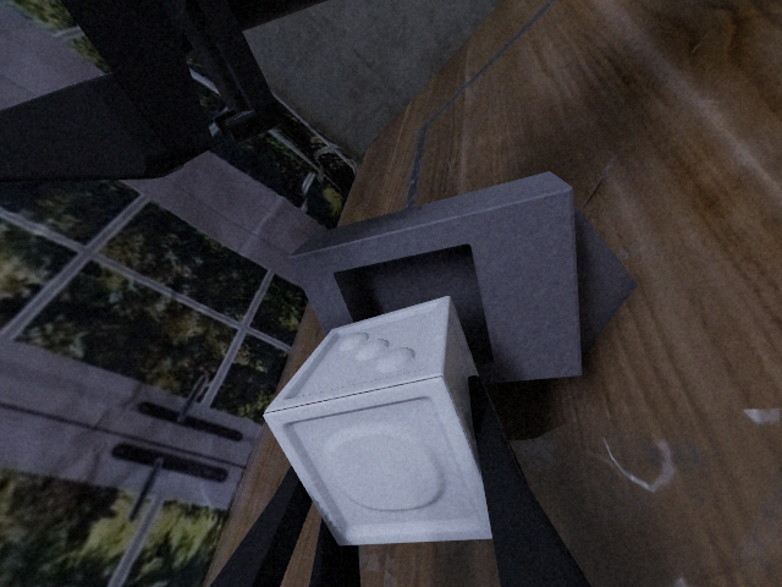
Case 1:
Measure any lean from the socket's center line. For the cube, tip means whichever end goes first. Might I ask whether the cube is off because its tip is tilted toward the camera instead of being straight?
No
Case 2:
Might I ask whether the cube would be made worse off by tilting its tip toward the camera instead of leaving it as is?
No
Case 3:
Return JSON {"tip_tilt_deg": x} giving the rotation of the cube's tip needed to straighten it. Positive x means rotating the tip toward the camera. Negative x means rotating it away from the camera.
{"tip_tilt_deg": 9}
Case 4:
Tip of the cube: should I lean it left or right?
Left.
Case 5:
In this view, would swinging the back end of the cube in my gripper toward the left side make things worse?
Yes
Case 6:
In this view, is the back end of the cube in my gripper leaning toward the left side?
Yes
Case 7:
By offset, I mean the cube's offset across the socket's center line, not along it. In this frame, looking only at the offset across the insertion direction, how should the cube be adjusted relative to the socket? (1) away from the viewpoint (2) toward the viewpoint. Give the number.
2
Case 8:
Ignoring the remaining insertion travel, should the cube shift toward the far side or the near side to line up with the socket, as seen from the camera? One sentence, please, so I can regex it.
It should shift toward the near side.
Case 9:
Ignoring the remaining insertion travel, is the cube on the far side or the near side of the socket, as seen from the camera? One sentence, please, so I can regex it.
It is on the far side.
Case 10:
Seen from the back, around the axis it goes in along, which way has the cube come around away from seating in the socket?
Counterclockwise
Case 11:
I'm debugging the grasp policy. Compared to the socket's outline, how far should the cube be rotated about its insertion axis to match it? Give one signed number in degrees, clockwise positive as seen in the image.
6°
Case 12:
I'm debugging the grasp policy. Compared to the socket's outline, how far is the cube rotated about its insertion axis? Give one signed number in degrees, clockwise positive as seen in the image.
-6°
